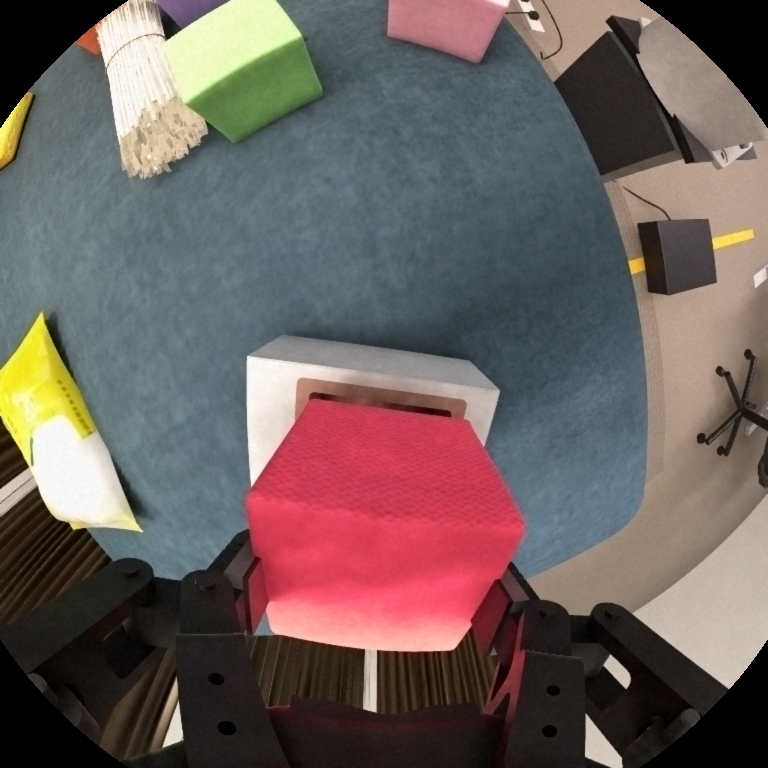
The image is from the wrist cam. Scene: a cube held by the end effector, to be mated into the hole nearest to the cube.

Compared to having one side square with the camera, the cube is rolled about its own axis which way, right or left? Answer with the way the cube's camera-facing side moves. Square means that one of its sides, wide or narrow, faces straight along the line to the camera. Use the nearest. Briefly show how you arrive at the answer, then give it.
Across its leading end, its midline runs from (306, 465) to (452, 483)
Square to the camera, that would run from (307, 472) to (453, 477)
So it's rolled about 6° right
Answer: right

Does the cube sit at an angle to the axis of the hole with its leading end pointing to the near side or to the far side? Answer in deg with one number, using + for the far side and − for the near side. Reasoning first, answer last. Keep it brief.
If it were straight, the cube would be seen about 35° from end-on
It's seen about 34° from end-on
Its rear end leans 35 - 34 = 1° to the near side, so its leading end points to the far side
Answer: 1

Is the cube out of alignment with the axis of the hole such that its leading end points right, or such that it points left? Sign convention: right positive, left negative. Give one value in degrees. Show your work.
Leading end at (380, 476)
50 mm back along its center line: (377, 556)
If it were straight, that would be at (379, 558)
The difference has a component of 2.6 px left
At about 2.96 px/mm, that's 2.6 / 2.96 = 0.9 mm
Its rear end leans asin(0.9 / 50) = 1° that way, so its leading end points right
Answer: 1

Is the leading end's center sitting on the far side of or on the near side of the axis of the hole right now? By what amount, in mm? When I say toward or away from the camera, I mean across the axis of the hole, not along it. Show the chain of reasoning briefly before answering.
Leading end at (380, 476), hole at (372, 463)
Gap along the axis ≈ 20.0 mm
Pushed straight in, it lands at (380, 454)
Its miss has a component of 9.4 px to the near side
Scale that way ≈ 1.6 px/mm
Offset = 9.4 / 1.6 = 5.9 mm
Answer: 5.9 mm to the near side

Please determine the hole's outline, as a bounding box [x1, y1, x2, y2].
[304, 391, 453, 518]

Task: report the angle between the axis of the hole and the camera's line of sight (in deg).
33

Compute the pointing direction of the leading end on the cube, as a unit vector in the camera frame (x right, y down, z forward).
[0.01, -0.30, 0.95]

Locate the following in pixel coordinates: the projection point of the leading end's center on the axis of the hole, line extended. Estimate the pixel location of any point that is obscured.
(371, 486)
